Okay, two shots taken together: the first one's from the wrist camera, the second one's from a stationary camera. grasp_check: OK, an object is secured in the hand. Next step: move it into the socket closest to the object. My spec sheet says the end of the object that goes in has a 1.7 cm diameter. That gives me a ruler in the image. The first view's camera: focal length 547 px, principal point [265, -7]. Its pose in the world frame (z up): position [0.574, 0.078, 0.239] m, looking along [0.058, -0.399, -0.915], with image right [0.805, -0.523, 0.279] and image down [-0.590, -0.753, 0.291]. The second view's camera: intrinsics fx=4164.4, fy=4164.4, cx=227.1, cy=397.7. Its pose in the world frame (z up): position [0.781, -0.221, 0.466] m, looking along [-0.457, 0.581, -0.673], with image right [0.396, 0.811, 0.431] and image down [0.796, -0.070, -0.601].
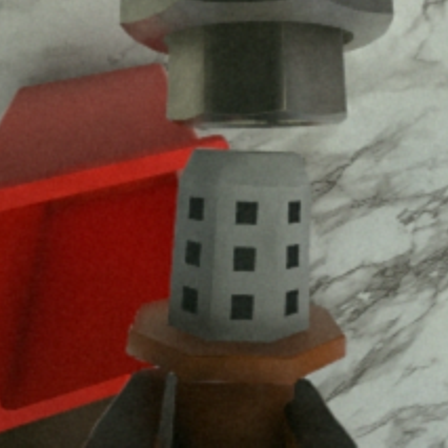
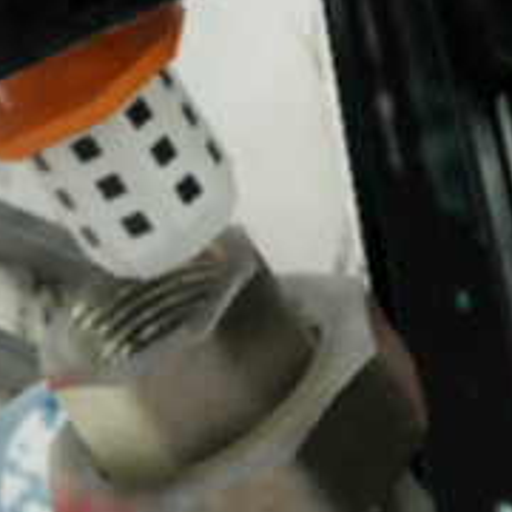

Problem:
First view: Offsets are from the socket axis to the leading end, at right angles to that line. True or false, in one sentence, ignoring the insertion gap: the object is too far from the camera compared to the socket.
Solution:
False, it is not too far from the camera.
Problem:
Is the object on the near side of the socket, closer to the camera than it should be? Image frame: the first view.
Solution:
Yes
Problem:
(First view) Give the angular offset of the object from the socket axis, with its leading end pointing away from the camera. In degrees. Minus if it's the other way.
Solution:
-1
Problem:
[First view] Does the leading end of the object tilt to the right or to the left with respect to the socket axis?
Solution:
right
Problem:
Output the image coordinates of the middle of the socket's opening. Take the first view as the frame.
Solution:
[260, 124]
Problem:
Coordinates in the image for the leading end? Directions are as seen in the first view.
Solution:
[245, 150]
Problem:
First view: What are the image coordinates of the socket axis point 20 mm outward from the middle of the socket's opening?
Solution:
[263, 271]
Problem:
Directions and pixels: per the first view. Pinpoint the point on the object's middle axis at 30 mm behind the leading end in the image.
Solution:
[232, 406]
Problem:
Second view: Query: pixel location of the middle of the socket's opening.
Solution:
[141, 300]
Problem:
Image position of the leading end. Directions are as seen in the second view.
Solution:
[179, 237]
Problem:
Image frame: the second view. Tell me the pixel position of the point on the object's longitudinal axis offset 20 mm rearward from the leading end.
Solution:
[80, 88]
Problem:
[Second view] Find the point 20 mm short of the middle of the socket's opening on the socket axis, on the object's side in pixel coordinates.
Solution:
[44, 158]
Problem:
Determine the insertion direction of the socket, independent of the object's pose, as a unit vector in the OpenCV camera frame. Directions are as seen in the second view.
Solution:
[0.50, 0.73, 0.47]
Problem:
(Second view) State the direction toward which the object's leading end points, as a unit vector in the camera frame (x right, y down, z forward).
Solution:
[0.51, 0.76, 0.41]
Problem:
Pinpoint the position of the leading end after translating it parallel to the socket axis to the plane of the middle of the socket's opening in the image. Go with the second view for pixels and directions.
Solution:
[196, 263]
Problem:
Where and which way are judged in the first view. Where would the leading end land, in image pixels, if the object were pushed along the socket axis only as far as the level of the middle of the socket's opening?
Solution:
[245, 122]
